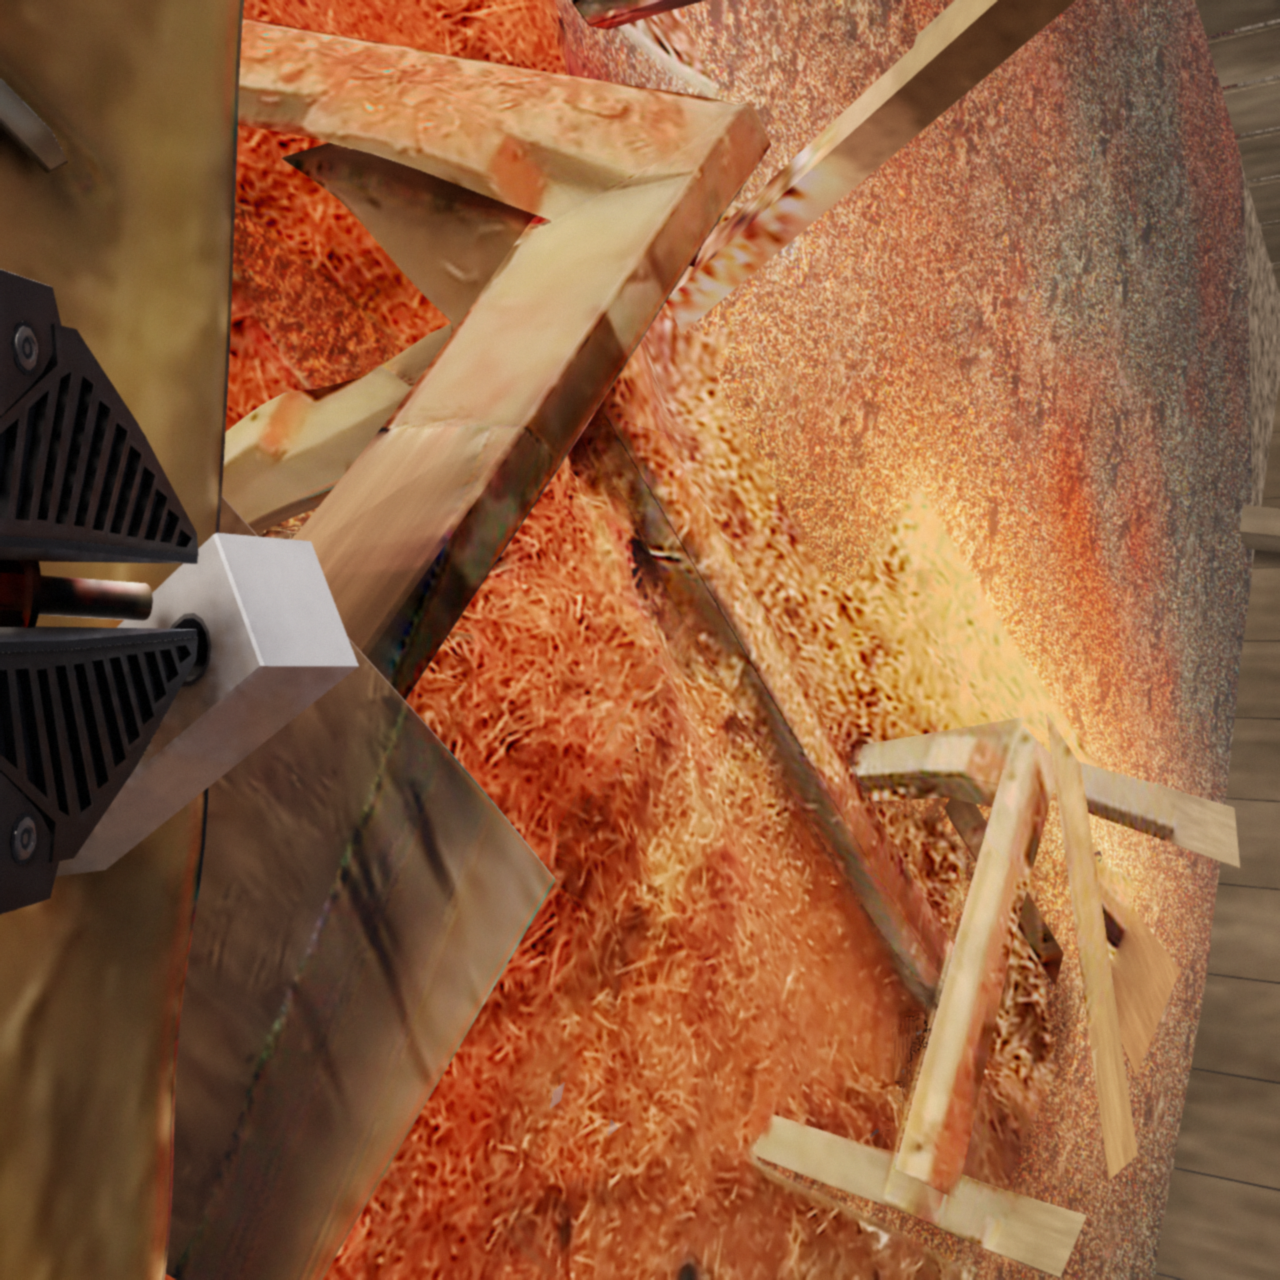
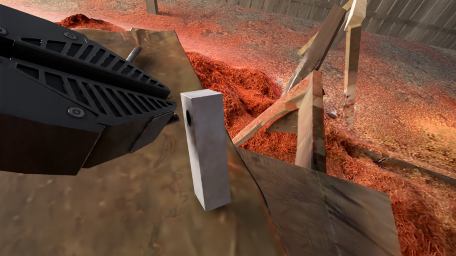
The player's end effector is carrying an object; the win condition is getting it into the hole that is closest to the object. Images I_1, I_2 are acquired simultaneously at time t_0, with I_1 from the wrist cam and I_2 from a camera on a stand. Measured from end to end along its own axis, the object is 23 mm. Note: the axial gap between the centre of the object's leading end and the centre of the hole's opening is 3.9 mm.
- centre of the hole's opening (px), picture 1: (187, 649)
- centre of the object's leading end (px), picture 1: (147, 602)
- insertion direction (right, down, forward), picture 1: [0.59, 0.02, 0.81]
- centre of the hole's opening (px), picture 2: (188, 118)
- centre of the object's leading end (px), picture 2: (178, 116)
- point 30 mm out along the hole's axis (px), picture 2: (134, 128)
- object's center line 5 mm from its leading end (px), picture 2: (171, 119)
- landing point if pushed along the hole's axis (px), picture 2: (184, 115)
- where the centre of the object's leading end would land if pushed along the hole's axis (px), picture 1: (170, 603)

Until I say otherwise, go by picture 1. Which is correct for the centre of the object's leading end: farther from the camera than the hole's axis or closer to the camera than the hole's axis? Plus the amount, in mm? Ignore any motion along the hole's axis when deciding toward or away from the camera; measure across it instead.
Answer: farther, 4.5 mm

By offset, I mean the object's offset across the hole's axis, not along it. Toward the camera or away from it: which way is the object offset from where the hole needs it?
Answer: Away

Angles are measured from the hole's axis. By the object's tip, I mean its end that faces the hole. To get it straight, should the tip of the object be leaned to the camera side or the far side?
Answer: Lean it 15° to the far side.

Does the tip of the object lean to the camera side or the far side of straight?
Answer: It leans to the camera side, by 15°.

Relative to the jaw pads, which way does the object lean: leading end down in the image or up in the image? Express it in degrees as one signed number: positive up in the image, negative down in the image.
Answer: -2
